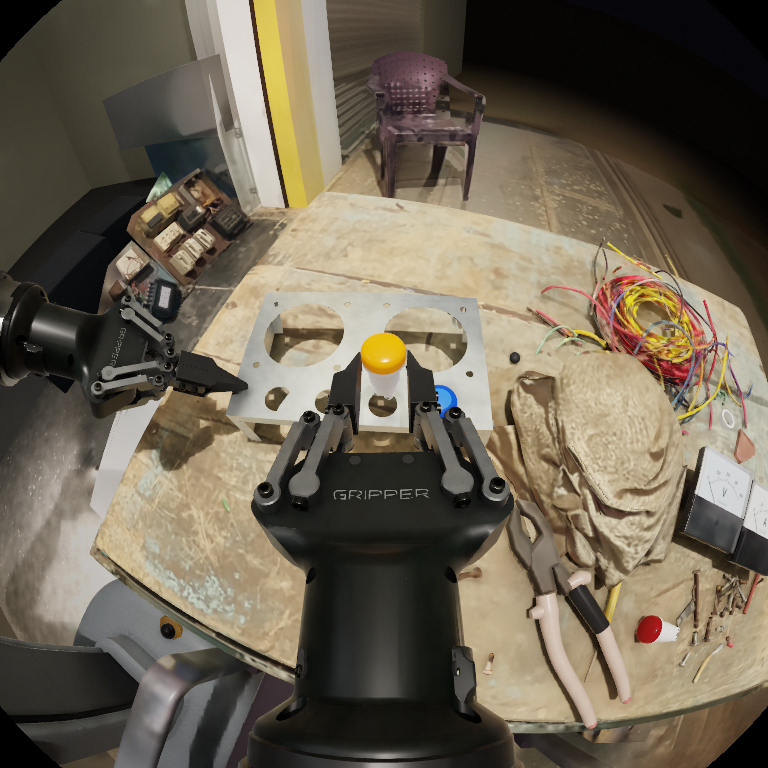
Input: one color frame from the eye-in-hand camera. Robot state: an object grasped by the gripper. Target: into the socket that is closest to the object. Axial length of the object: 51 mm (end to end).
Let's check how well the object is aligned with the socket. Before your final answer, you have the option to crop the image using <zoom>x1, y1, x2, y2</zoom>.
<zoom>330, 350, 430, 450</zoom>
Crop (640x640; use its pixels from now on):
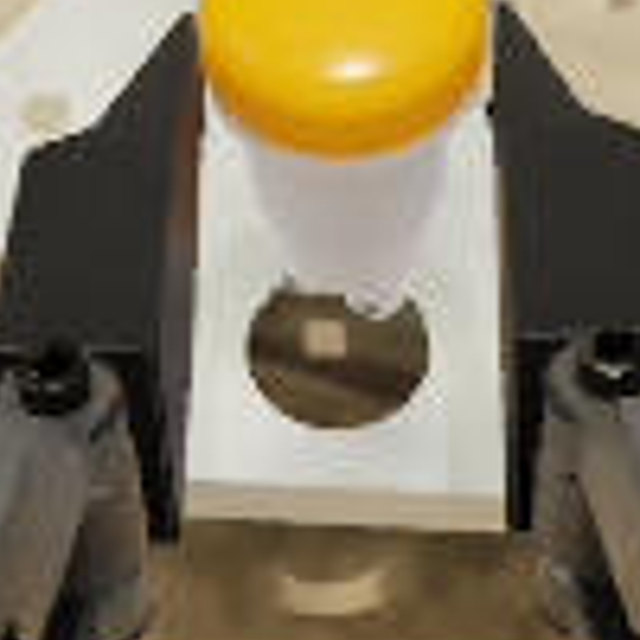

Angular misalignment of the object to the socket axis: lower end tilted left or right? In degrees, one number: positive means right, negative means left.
1

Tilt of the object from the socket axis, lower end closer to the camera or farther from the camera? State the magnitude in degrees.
closer, 2°

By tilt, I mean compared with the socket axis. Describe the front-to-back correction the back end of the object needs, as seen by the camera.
Leaning toward the camera

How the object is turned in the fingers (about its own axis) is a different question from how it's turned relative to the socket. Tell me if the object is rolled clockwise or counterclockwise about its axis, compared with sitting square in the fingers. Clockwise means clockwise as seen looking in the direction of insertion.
clockwise

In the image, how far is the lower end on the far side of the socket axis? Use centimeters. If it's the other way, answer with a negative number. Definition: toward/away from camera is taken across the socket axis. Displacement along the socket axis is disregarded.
0.2

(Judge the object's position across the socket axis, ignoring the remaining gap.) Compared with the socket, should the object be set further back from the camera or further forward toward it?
Further forward

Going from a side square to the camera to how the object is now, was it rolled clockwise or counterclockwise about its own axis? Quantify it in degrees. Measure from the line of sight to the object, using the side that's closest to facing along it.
clockwise, 24°

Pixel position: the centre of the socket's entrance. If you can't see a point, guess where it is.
(337, 346)

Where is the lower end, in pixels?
(351, 267)

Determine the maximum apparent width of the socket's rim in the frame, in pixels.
186 px

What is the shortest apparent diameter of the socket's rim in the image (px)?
164 px

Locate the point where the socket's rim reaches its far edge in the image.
(336, 265)

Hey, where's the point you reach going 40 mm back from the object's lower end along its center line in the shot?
(342, 45)

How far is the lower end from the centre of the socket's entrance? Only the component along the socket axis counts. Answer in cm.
1.5 cm

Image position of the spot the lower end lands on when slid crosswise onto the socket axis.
(335, 283)

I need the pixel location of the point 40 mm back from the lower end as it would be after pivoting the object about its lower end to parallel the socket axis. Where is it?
(347, 58)

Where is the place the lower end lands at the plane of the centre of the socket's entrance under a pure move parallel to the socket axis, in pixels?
(352, 331)
